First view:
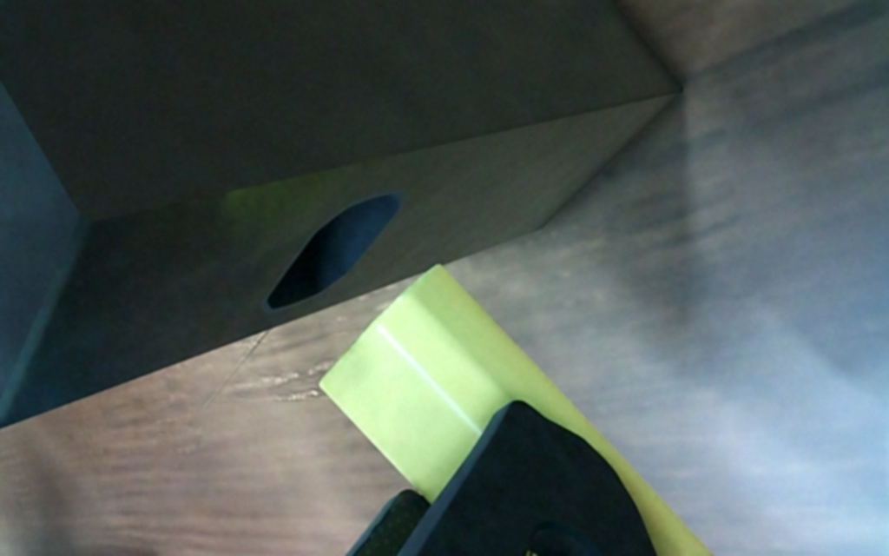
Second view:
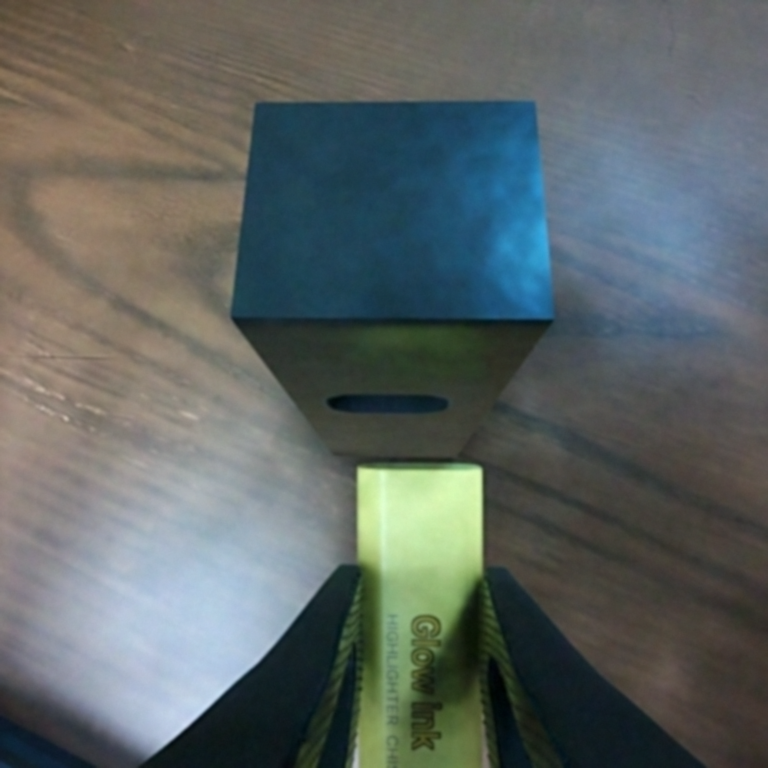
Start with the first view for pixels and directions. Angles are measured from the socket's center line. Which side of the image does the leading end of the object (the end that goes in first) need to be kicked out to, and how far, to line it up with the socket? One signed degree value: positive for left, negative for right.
-9.9°
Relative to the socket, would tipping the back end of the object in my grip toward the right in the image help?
No
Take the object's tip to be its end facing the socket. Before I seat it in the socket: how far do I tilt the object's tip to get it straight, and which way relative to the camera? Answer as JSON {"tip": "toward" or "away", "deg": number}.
{"tip": "away", "deg": 8.4}
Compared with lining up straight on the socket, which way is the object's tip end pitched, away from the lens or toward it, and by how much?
Toward the lens, 8.4°
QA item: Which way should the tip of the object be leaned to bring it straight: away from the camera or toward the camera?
The tip should be leaned 8.4° away from the camera.
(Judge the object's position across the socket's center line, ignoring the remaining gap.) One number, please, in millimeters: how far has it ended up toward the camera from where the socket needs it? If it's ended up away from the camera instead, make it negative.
+9.3 mm
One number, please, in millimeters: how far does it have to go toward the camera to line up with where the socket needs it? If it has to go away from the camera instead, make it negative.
-9.3 mm
